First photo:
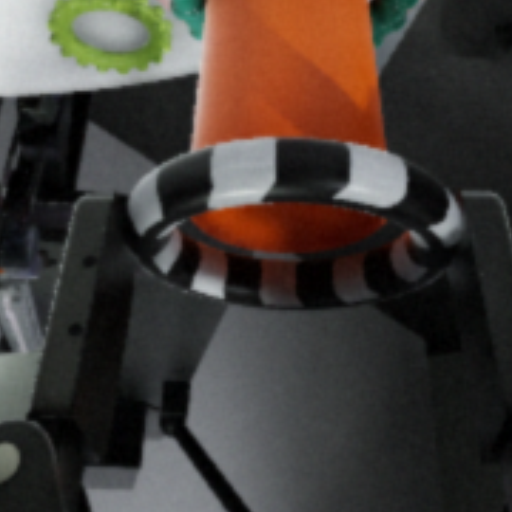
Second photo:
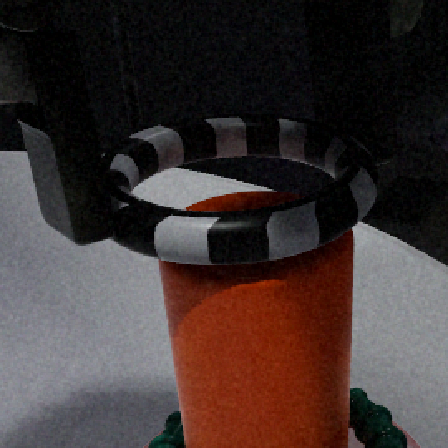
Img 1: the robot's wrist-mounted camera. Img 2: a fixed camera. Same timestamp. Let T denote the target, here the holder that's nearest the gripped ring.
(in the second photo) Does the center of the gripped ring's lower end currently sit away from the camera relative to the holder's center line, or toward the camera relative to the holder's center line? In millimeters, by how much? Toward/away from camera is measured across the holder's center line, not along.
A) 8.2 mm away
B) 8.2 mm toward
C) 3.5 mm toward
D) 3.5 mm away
A
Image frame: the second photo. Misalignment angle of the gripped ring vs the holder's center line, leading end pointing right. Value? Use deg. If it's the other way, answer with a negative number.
0
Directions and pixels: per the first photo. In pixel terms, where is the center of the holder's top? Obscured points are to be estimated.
(288, 221)
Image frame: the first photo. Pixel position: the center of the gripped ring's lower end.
(288, 209)
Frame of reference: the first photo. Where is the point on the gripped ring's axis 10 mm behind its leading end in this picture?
(289, 261)
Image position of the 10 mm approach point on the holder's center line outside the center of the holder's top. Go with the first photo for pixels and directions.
(289, 271)
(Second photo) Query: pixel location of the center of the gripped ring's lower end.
(234, 203)
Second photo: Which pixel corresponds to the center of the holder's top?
(255, 226)
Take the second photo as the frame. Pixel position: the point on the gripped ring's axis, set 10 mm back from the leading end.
(231, 159)
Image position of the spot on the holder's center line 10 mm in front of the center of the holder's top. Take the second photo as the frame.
(253, 181)
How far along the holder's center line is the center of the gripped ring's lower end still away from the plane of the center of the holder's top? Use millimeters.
1.5 mm
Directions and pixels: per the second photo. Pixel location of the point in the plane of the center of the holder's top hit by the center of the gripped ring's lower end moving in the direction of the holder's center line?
(234, 209)
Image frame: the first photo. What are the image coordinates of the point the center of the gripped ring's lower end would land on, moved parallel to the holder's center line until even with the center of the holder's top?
(288, 201)
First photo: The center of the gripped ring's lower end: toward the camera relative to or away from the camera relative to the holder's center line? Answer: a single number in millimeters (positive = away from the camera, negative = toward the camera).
-9.2
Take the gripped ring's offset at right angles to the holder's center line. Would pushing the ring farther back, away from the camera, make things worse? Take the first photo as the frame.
No
